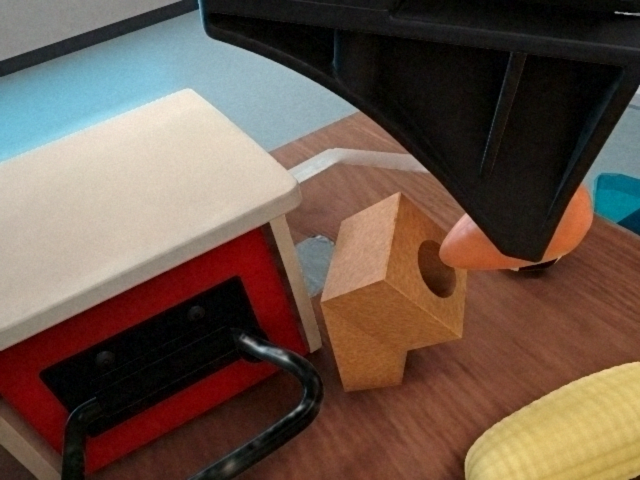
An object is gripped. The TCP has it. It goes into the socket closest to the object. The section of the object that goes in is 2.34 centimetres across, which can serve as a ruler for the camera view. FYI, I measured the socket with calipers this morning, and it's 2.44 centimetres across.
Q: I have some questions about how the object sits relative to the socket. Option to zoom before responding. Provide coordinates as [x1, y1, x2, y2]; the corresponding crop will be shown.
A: [300, 90, 640, 430]
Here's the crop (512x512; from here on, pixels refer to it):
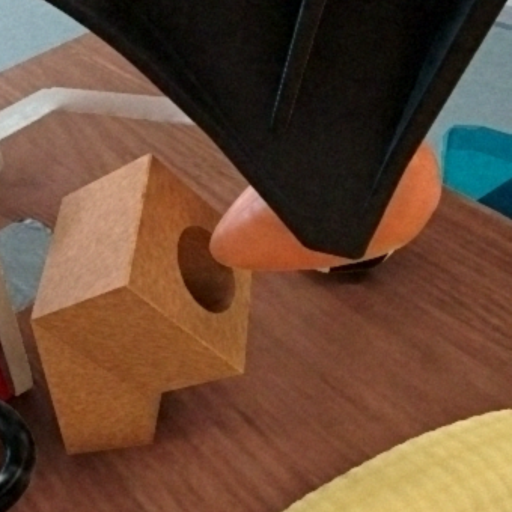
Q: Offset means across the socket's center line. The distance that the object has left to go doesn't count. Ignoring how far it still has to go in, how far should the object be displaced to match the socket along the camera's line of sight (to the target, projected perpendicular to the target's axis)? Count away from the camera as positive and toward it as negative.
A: +2.3 mm
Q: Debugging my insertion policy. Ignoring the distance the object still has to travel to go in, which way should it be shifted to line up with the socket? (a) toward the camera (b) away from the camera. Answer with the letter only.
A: b
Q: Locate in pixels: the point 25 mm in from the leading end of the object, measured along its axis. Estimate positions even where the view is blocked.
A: [295, 216]
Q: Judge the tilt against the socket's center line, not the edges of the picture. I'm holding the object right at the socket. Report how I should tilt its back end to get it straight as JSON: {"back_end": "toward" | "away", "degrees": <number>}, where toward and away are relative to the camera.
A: {"back_end": "away", "degrees": 2.2}
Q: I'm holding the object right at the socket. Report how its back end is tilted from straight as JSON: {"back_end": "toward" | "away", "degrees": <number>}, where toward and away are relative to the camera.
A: {"back_end": "toward", "degrees": 2.2}
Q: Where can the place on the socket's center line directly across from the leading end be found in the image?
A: [223, 262]
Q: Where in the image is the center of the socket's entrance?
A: [206, 268]
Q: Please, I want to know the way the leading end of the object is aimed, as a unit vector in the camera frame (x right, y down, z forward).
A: [-0.60, 0.37, 0.71]
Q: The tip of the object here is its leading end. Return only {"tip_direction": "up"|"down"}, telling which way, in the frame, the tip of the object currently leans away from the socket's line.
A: {"tip_direction": "down"}
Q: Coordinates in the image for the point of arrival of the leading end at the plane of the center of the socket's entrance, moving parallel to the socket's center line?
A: [198, 259]
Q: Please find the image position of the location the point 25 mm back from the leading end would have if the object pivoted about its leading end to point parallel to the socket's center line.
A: [299, 221]
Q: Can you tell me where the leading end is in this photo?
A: [214, 253]
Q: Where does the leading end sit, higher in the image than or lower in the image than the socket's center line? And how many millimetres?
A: 3.2 mm higher
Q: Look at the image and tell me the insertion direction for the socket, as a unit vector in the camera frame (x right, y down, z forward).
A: [-0.65, 0.32, 0.69]
